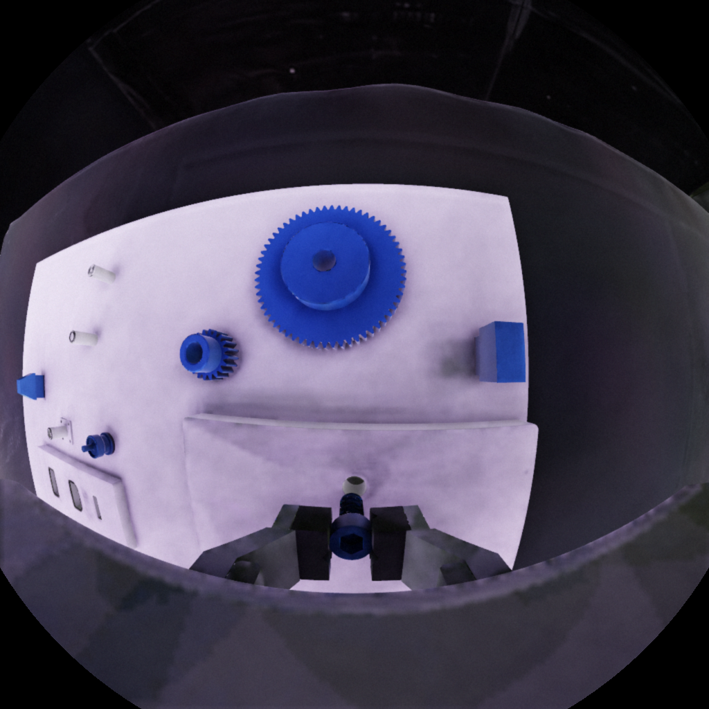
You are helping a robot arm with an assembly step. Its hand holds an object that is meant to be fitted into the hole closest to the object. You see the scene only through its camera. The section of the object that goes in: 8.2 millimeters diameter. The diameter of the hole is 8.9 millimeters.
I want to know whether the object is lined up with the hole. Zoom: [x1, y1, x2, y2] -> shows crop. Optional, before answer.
[310, 460, 430, 580]
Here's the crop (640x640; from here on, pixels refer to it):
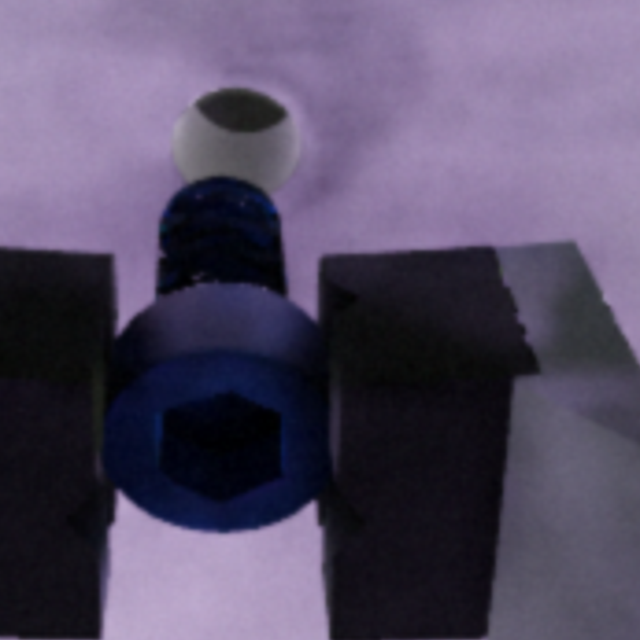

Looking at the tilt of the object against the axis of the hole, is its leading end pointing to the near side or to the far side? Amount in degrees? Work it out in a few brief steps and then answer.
Leading end at (220, 224)
20 mm back along its center line: (218, 376)
If it were straight, that would be at (199, 370)
The difference has a component of 3.7 px to the far side
At about 14.25 px/mm, that's 3.7 / 14.25 = 0.3 mm
Its tail end leans asin(0.3 / 20) = 1° that way, so its leading end points to the near side
Answer: 1° to the near side

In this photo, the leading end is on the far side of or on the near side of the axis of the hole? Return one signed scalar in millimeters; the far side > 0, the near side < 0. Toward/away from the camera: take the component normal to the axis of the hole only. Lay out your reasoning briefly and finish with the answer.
Leading end at (220, 224), hole at (236, 146)
Gap along the axis ≈ 6.1 mm
Pushed straight in, it lands at (225, 189)
Its miss has a component of 43.7 px to the far side
Scale that way ≈ 12.3 px/mm
Offset = 43.7 / 12.3 = 3.6 mm
Answer: 3.6

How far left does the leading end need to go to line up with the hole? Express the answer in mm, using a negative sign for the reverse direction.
-0.4
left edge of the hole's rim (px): (172, 137)
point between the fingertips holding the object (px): (217, 341)
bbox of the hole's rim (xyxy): [172, 89, 299, 201]
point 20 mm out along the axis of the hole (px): (219, 272)
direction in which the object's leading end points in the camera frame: [0.00, 0.05, 1.00]
